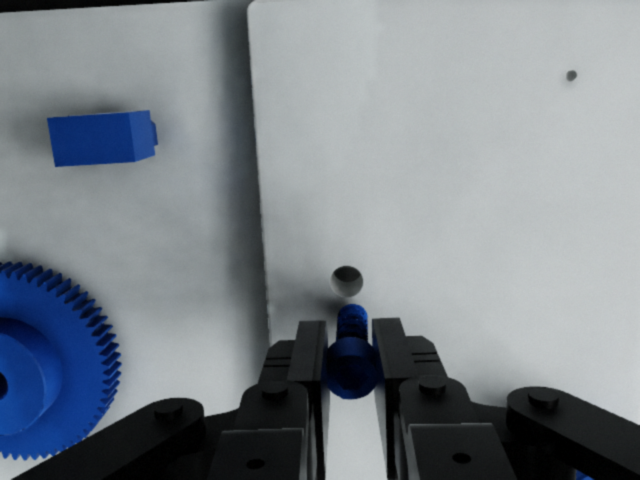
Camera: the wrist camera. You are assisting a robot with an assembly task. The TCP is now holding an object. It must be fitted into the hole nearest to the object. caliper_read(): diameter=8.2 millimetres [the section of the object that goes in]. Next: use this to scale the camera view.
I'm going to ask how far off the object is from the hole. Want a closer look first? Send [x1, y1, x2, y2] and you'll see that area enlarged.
[300, 240, 470, 410]
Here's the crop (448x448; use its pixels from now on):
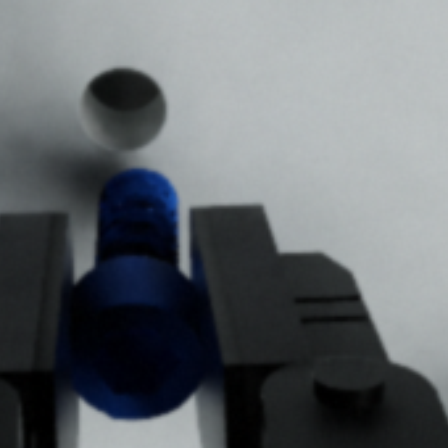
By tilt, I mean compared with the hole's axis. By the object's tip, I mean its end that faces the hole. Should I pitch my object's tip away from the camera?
Yes.
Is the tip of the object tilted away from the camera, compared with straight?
No
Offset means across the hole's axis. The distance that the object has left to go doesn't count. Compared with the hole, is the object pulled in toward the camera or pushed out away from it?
Pushed out
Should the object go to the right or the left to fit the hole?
It should go to the left.
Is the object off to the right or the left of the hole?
It's off to the right.
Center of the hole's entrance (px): (122, 109)
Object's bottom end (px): (138, 201)
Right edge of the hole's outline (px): (165, 112)
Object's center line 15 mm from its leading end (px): (136, 281)
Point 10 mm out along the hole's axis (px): (120, 140)
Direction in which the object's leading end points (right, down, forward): [0.06, -0.40, 0.91]
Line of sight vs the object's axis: 30°
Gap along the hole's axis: 3.7 mm
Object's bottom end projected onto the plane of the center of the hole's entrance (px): (138, 189)
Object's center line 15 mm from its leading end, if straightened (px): (136, 257)
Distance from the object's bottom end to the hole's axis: 9.0 mm
